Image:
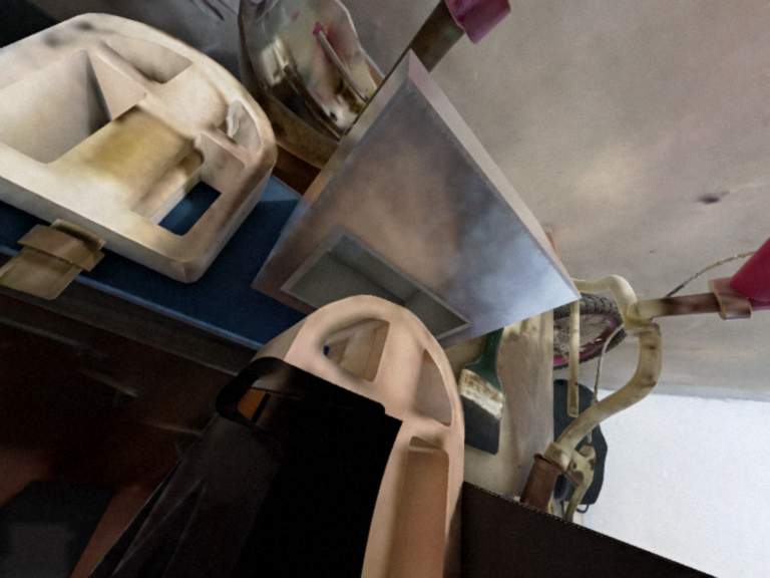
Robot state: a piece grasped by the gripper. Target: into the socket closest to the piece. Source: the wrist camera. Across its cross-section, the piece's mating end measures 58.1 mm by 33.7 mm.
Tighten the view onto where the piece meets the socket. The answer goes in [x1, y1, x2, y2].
[210, 170, 560, 520]
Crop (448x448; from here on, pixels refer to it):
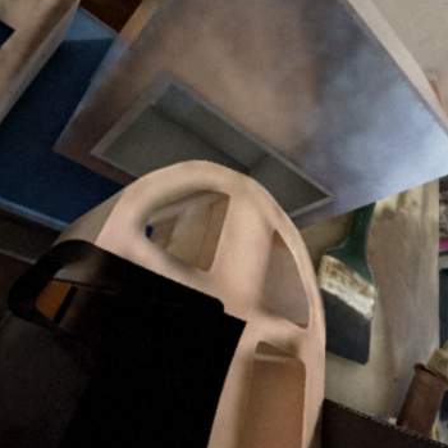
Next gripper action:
Swing the piece's tail end 9 degrees right, pivoting on its leading end. Then push it straight in.
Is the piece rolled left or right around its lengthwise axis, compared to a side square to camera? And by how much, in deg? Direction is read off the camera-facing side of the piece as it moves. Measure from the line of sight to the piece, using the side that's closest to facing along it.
right, 32 degrees
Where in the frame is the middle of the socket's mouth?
(219,176)
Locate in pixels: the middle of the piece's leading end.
(216,201)
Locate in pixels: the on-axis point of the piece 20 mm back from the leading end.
(195,269)
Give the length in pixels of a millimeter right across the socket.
3.3
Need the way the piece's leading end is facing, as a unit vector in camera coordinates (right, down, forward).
[0.24, -0.73, 0.64]
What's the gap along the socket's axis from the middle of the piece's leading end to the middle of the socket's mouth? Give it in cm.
0.9 cm
